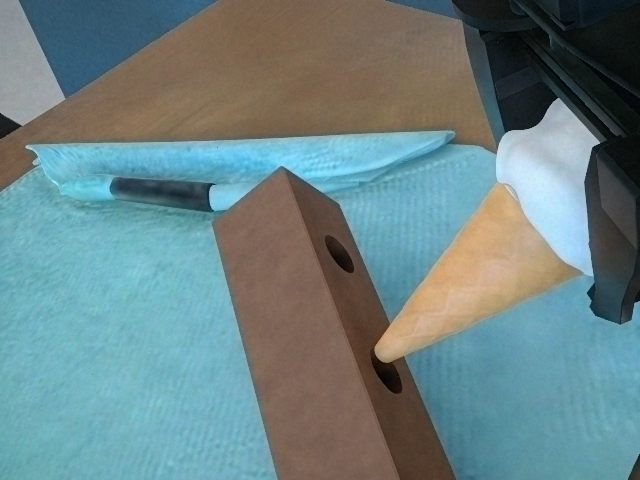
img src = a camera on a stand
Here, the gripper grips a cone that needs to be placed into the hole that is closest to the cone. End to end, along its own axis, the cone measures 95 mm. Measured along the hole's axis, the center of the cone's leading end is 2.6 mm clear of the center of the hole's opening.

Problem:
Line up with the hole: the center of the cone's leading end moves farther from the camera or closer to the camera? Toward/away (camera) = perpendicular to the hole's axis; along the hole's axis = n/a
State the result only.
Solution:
Farther
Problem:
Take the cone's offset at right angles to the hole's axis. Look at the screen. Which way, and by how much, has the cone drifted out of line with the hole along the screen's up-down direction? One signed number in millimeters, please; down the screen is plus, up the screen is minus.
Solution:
-4 mm
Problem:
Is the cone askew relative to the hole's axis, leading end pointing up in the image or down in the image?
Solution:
Down
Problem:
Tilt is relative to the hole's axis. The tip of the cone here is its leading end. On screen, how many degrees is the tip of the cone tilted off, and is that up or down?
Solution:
6.3°, down
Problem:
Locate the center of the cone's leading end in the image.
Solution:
[378, 357]
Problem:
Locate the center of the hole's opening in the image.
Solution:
[386, 370]
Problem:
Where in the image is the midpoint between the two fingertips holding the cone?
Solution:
[602, 215]
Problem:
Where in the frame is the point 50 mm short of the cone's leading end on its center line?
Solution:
[530, 234]
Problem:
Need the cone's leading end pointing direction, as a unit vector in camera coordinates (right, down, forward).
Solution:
[-0.70, 0.64, 0.31]
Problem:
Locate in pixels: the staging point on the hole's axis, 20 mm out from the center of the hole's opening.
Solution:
[446, 333]
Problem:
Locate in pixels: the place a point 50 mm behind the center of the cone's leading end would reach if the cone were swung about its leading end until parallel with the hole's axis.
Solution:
[544, 252]
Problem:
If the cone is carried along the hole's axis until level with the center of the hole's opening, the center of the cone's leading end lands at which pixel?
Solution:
[370, 362]
